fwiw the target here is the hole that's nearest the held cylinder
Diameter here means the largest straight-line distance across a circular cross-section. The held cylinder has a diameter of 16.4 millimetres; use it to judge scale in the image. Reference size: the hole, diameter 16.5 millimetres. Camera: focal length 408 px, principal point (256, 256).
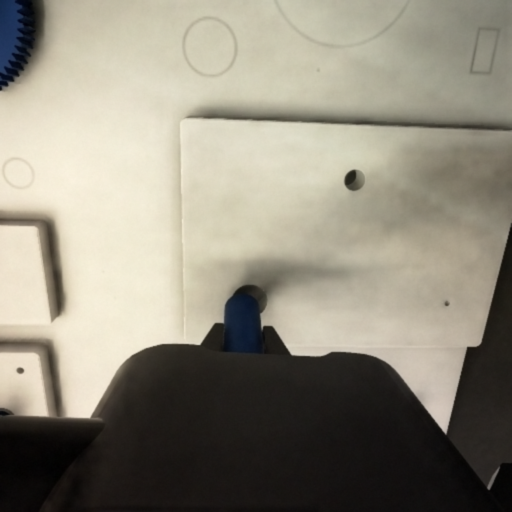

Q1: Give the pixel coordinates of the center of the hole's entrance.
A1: (249, 301)

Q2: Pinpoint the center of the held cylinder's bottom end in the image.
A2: (242, 308)

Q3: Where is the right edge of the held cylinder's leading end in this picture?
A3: (259, 307)

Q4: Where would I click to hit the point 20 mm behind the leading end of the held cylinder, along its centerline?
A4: (242, 333)

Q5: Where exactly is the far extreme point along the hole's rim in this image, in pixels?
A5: (250, 317)

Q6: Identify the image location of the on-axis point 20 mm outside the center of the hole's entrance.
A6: (251, 321)

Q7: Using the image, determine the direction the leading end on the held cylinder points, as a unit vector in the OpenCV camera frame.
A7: [-0.04, -0.43, 0.90]

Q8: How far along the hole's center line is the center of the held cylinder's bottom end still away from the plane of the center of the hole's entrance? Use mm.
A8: 3.2 mm

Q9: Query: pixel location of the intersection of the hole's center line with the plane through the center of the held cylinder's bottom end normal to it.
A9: (249, 304)

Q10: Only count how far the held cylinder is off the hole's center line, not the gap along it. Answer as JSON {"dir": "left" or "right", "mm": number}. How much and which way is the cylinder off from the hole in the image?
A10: {"dir": "left", "mm": 3.7}

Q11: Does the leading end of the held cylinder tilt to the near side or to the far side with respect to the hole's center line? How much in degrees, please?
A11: 6 degrees to the near side

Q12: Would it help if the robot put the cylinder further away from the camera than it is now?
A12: No

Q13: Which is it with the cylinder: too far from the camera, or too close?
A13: Too far from the camera, 1.8 mm.
